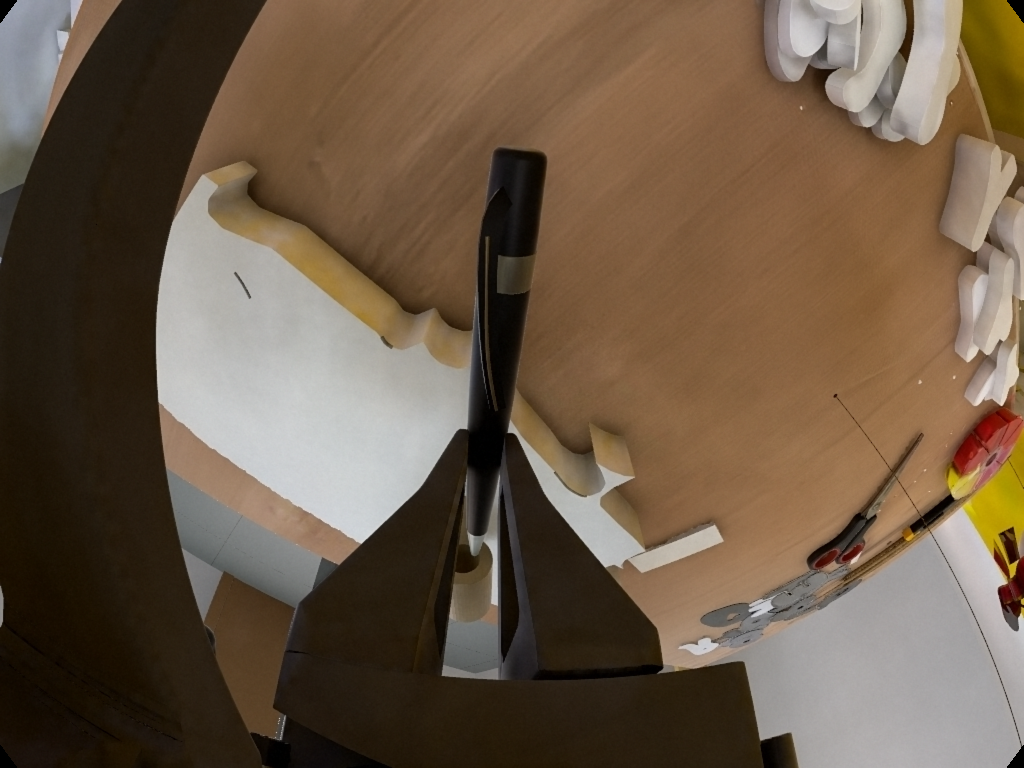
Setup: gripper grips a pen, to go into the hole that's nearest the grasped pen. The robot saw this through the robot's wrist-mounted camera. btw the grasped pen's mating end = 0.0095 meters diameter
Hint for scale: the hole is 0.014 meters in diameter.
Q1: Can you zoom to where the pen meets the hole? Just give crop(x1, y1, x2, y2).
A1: crop(400, 500, 520, 620)
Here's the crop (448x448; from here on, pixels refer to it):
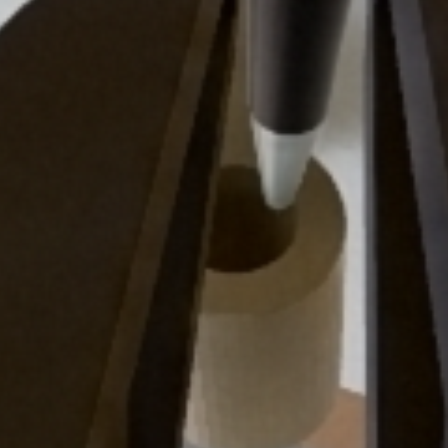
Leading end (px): (278, 201)
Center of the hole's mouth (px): (234, 218)
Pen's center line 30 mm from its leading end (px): (294, 45)
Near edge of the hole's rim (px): (236, 273)
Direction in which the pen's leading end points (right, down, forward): [-0.11, 0.79, 0.60]
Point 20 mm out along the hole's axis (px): (227, 117)
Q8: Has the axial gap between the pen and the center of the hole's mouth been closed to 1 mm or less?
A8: Yes
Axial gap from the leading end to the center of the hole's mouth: 0.4 mm
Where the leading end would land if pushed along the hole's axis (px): (278, 203)
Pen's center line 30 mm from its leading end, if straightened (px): (274, 39)
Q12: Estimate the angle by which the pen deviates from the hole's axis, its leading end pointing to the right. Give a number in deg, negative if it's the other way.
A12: -3
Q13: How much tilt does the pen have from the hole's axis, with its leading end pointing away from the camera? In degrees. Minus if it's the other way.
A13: 1
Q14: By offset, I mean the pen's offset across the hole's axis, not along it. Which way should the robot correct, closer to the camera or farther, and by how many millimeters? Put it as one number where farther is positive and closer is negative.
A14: -1.7 mm
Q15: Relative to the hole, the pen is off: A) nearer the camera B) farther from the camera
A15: B
